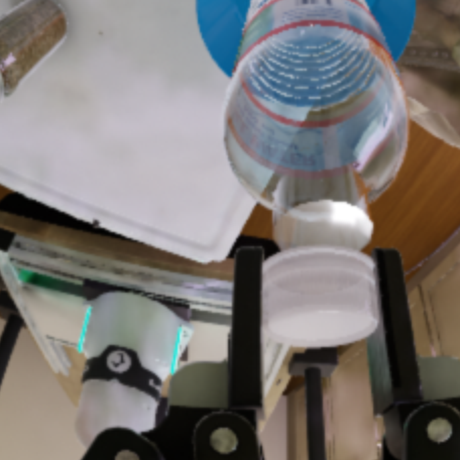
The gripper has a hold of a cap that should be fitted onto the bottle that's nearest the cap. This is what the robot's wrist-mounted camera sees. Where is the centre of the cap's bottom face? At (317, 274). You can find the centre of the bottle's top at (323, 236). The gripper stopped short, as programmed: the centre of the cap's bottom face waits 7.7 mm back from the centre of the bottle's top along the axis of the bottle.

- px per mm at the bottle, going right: 4.1
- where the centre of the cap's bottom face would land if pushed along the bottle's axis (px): (316, 250)
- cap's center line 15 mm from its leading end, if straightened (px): (319, 327)
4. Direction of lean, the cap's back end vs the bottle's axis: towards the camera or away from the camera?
away
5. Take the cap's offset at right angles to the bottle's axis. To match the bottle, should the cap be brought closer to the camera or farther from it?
Closer
